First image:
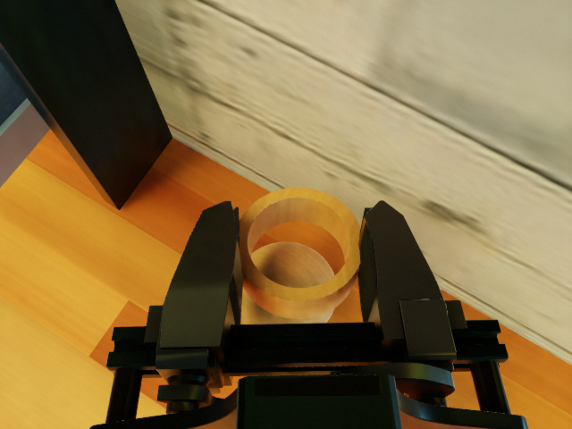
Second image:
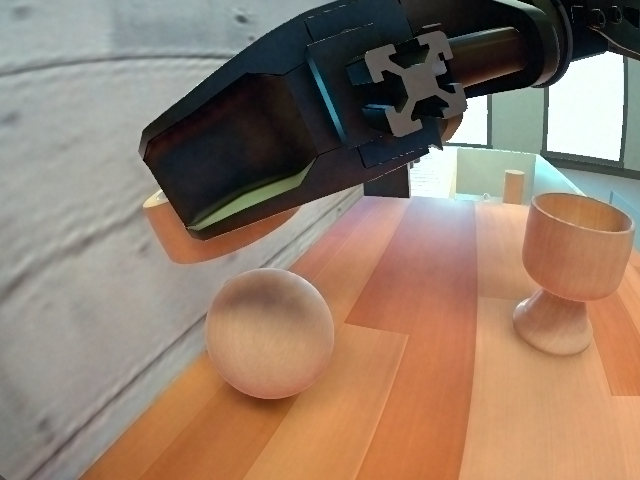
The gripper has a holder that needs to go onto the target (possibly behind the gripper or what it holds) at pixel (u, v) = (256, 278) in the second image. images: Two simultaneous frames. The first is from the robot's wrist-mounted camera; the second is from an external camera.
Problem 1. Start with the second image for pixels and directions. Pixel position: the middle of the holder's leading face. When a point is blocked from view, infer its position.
x=234, y=221
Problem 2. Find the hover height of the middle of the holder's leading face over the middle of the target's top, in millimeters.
16.1
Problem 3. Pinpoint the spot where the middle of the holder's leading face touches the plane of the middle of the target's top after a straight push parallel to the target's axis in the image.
x=245, y=272
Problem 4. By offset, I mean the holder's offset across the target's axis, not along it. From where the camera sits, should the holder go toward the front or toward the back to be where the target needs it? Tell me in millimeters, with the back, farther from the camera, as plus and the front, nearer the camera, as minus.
-4.6 mm
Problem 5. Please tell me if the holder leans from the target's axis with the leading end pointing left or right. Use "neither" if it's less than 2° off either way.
Right
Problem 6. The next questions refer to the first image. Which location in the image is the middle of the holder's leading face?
x=297, y=261
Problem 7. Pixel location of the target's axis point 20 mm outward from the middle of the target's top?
x=286, y=270
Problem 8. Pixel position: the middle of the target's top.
x=285, y=281
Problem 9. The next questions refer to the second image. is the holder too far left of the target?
yes
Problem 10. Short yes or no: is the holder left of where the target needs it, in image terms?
Yes
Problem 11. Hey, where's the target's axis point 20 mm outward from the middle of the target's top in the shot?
x=244, y=211
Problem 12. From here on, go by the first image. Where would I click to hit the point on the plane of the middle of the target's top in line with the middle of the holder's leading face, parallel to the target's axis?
x=295, y=271
